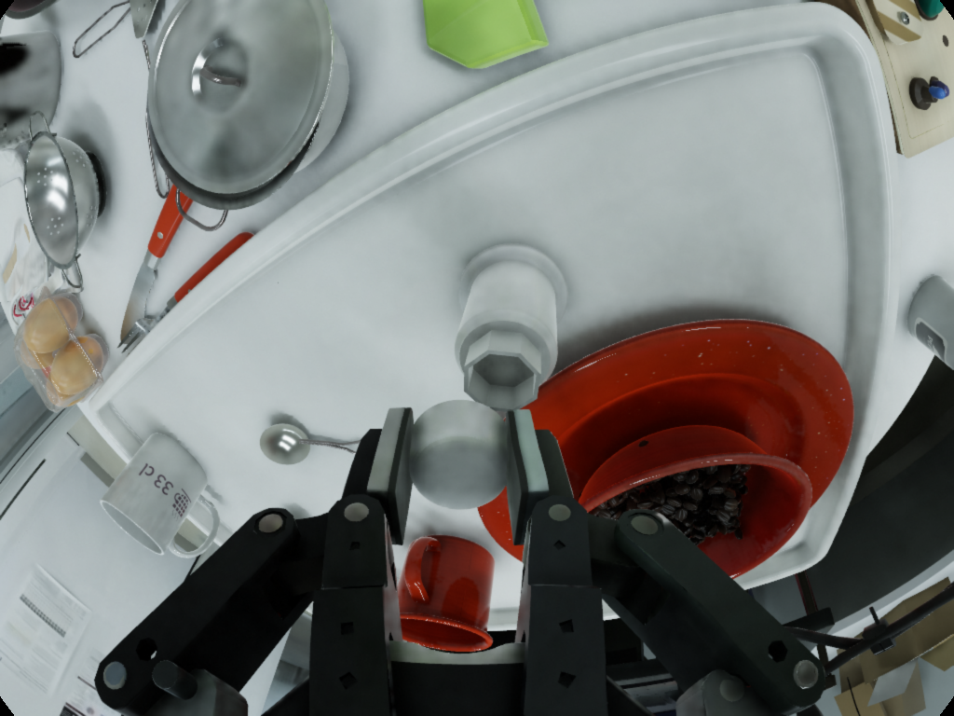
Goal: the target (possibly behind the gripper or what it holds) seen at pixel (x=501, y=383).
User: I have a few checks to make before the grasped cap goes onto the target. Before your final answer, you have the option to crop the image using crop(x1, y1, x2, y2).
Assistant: crop(380, 300, 580, 500)
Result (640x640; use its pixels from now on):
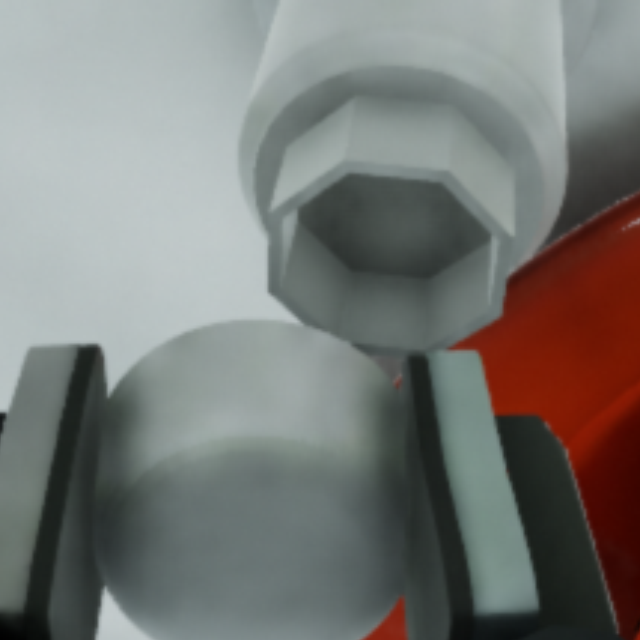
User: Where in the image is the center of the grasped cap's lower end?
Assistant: (256, 463)
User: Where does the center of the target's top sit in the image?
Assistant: (387, 266)
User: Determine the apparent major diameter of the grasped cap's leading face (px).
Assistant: 323 px
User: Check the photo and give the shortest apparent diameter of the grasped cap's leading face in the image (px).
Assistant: 268 px
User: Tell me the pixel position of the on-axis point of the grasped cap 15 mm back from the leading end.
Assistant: (255, 556)
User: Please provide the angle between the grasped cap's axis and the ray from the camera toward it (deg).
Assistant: 34°
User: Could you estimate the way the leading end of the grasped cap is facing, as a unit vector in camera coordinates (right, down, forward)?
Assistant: [-0.03, -0.36, 0.93]
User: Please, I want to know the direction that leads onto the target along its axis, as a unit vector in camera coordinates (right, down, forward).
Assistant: [0.13, -0.56, 0.82]
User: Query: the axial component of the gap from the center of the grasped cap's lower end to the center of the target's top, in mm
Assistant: 17 mm
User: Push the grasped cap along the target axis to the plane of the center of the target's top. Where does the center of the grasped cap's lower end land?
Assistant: (281, 350)
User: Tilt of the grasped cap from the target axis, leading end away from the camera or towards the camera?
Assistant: Away
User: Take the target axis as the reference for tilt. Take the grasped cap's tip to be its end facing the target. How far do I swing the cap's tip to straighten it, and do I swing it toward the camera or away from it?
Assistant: 14°, toward the camera
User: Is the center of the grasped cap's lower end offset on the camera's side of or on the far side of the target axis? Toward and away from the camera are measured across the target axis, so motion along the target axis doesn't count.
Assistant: Far side
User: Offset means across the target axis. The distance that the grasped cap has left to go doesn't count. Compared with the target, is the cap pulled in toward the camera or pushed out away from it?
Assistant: Pushed out
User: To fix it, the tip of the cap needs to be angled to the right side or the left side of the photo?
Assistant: It needs to be angled to the right side.
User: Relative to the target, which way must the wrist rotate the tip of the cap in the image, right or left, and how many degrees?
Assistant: Right, 7 degrees
